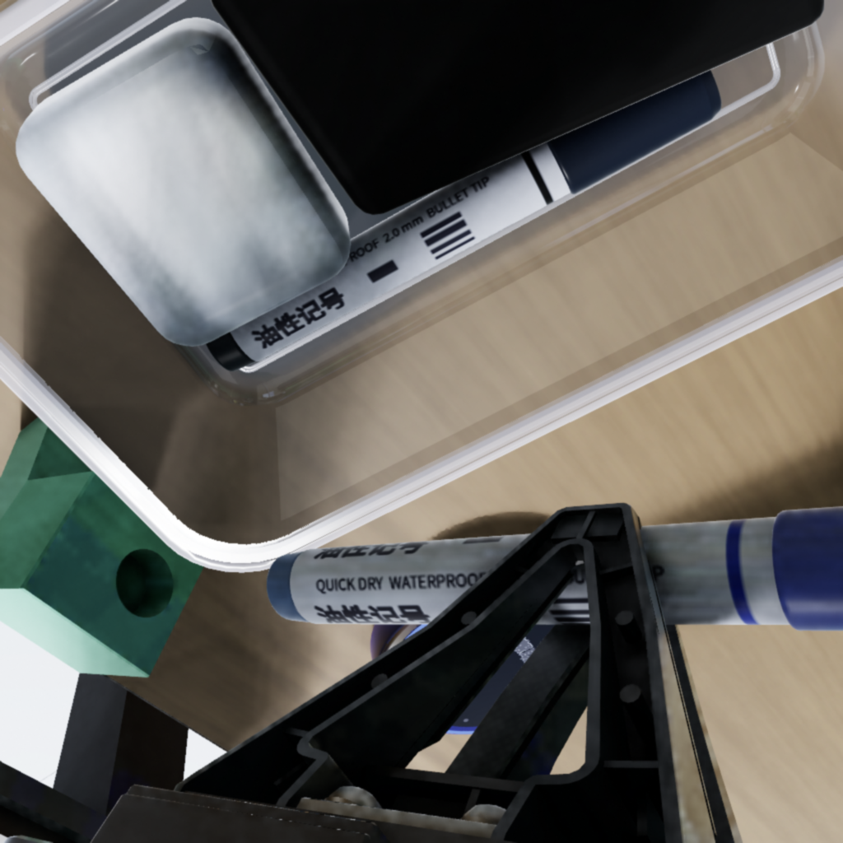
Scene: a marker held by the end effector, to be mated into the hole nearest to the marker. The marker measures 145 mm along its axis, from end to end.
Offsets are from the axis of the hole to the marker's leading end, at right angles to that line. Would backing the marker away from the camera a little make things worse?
Yes
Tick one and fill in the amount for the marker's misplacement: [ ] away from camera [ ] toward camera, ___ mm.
Away from camera, 3.7 mm
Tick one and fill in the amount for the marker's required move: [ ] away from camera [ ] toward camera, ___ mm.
Toward camera, 3.7 mm
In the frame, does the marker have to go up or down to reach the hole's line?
It has to go up in the frame.
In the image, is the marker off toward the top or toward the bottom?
Bottom
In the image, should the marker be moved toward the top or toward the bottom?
Top
